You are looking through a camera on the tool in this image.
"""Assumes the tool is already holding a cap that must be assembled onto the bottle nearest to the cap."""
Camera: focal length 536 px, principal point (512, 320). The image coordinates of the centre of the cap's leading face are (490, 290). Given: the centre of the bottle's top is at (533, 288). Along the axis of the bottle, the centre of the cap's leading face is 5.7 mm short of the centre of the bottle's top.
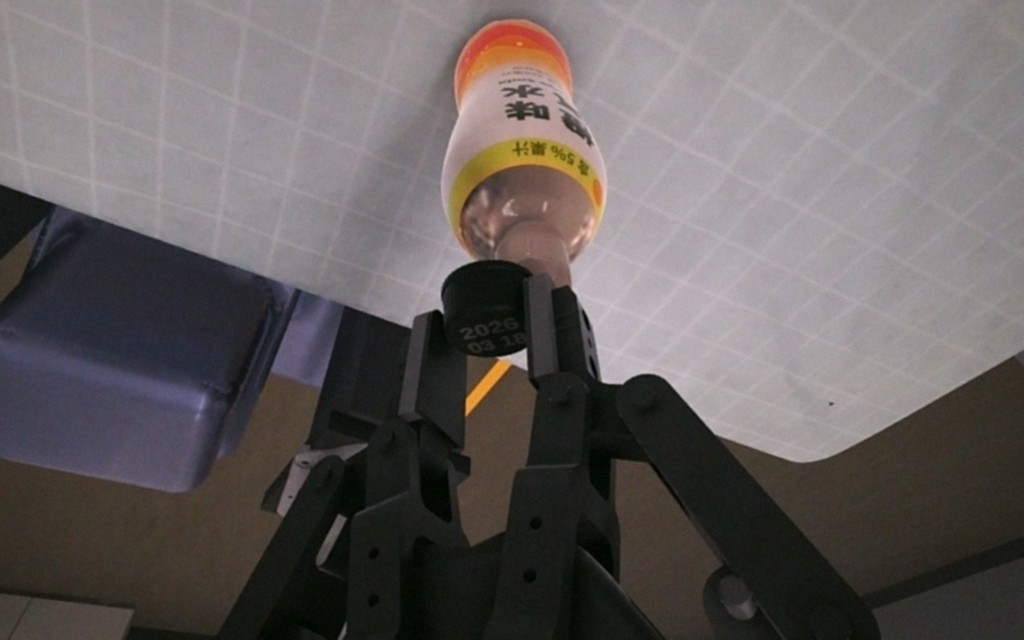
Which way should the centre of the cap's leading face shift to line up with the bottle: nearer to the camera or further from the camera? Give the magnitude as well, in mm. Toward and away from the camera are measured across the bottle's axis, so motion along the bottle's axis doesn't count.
4.8 mm further

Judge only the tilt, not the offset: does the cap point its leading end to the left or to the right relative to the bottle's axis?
Left

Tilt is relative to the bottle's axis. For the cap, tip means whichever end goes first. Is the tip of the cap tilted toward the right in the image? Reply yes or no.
no

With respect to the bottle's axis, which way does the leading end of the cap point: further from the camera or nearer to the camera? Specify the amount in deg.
12° nearer

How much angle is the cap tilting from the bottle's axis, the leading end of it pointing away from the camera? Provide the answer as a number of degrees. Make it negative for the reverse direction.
-12

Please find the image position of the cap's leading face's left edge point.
(441, 294)

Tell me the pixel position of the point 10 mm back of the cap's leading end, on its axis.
(491, 317)

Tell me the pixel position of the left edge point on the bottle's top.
(495, 290)

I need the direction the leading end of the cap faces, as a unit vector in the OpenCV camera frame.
[-0.08, -0.82, 0.56]

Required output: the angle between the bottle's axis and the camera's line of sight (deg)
41

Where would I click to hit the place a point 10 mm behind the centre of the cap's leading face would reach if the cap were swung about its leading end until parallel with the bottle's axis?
(490, 312)

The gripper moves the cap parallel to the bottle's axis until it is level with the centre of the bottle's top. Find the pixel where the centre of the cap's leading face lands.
(490, 279)

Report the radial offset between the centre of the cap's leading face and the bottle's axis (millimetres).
14.9
